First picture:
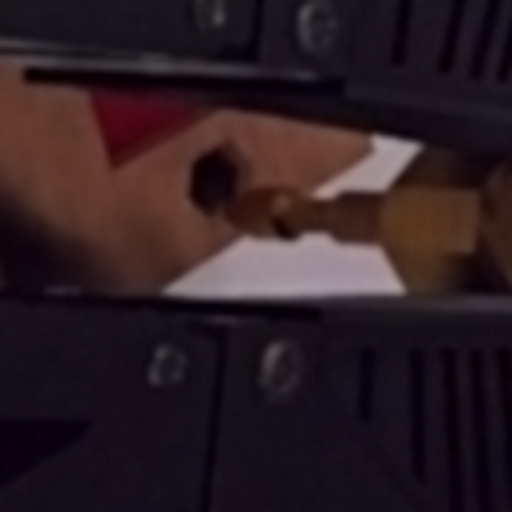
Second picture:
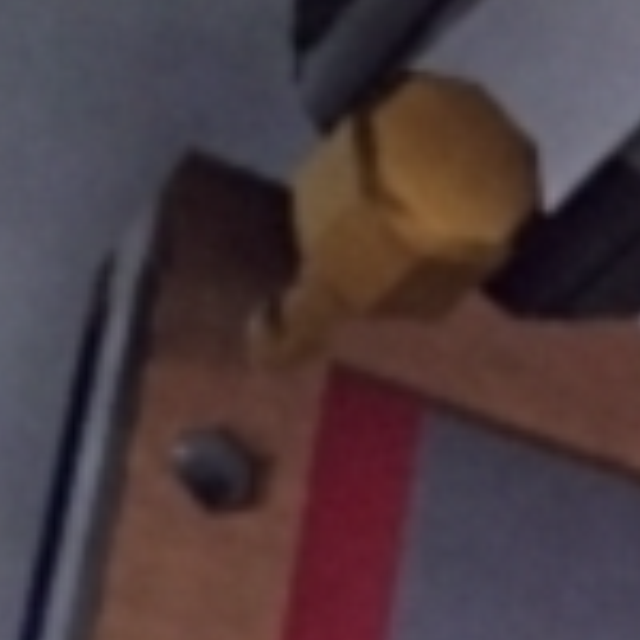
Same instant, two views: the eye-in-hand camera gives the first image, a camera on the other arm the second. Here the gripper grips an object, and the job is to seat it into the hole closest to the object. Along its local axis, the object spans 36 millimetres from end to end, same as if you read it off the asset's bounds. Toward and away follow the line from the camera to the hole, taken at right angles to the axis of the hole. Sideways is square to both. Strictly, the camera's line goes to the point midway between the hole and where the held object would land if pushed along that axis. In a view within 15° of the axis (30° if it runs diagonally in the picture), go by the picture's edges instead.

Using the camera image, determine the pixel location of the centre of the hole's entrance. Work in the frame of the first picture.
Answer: (221, 183)
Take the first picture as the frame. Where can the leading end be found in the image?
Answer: (229, 211)
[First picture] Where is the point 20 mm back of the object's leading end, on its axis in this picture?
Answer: (393, 219)
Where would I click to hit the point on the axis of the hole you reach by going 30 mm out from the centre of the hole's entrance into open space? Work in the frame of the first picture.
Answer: (462, 198)
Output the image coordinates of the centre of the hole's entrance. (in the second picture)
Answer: (220, 462)
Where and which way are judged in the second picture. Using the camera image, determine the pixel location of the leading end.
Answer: (263, 362)
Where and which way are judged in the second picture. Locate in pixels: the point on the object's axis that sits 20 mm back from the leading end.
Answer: (363, 256)
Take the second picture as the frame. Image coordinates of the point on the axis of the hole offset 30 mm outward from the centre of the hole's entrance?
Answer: (361, 308)
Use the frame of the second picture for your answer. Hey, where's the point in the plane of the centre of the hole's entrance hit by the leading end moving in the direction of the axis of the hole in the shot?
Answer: (234, 394)
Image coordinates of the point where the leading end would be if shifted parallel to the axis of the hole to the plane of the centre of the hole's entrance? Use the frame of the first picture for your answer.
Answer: (177, 208)
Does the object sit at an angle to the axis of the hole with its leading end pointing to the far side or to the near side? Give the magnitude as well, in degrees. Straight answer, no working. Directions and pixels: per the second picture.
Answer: near side, 0.8°
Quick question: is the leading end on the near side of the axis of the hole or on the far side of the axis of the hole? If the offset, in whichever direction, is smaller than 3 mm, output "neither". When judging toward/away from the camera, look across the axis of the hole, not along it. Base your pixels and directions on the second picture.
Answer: far side
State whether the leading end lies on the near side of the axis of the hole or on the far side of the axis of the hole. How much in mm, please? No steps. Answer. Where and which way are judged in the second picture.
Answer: far side, 5.9 mm
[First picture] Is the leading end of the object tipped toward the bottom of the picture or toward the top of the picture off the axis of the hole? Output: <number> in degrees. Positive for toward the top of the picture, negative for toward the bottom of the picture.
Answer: -1.0
